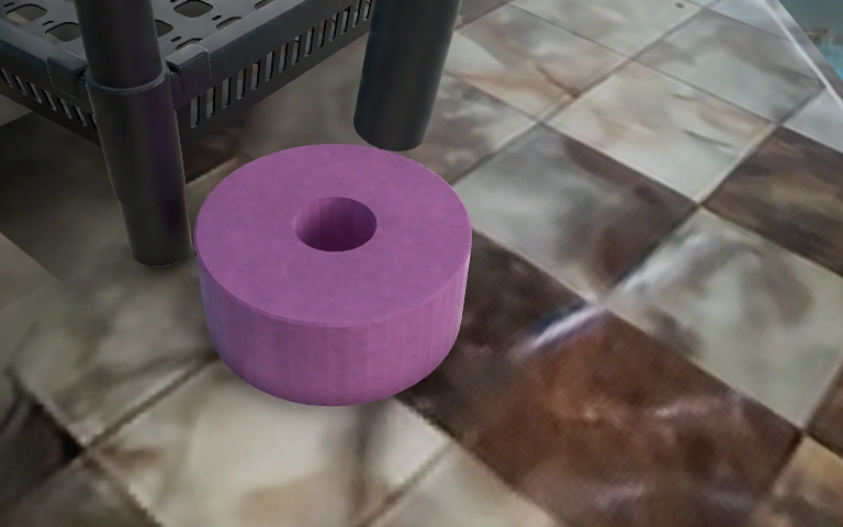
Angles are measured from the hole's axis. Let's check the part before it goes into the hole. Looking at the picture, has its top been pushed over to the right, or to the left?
Right

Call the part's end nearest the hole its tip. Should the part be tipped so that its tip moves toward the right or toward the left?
Its tip should move toward the right.

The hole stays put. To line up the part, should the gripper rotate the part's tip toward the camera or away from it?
Rotate the tip 6° toward the camera.

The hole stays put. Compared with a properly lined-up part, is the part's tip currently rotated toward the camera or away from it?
The tip is rotated 6° away from the camera.

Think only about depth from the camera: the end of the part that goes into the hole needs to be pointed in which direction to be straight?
Toward the camera

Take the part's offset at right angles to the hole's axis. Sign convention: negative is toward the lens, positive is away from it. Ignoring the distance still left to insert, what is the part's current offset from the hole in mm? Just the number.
-3.5

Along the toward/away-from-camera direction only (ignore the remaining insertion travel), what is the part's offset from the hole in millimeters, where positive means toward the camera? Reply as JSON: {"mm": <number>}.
{"mm": 3.5}

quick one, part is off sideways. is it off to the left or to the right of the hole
to the right

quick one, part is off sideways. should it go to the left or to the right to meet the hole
to the left

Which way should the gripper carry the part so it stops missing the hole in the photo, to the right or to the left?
It should carry it to the left.
